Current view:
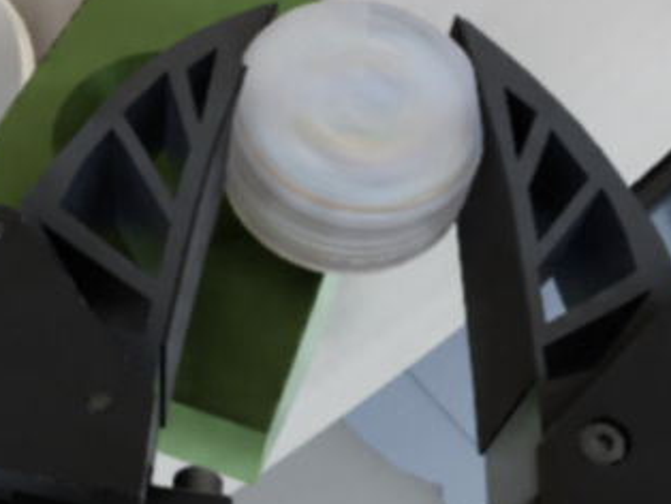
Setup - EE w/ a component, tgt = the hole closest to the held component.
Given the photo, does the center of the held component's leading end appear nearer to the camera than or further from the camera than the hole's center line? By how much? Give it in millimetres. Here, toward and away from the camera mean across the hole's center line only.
6.9 mm nearer
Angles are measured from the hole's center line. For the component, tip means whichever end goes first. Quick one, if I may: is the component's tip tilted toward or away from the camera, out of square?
Away
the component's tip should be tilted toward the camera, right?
yes
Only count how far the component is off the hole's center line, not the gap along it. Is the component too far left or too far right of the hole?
right
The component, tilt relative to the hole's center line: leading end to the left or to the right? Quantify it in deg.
0 degrees
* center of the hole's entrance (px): (176, 143)
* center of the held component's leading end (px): (344, 161)
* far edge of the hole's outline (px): (196, 52)
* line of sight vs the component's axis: 28 degrees
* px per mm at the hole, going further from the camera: 4.5
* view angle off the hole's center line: 37 degrees
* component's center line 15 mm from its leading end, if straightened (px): (359, 103)
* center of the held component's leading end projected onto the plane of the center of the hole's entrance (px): (335, 198)
